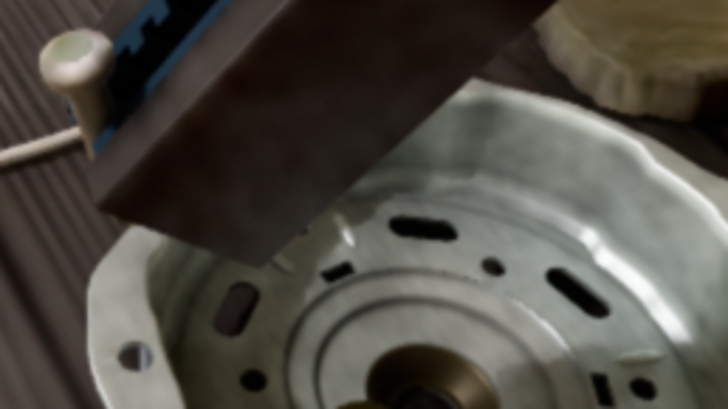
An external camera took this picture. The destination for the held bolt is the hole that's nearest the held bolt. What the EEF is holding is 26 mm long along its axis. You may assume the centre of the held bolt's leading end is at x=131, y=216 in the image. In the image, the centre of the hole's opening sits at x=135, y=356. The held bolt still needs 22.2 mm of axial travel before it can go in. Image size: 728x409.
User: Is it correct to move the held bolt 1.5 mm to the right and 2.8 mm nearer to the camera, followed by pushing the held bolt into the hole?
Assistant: No. Swing the held bolt's upper end 15° to the right and 5° further from the camera, pivoting on its leading end. Then make that move, and slide it straight in.
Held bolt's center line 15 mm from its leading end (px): x=99, y=126
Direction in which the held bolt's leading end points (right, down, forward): [0.23, 0.62, 0.75]
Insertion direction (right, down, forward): [-0.03, 0.69, 0.72]
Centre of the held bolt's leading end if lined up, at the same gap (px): x=144, y=235
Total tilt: 15°
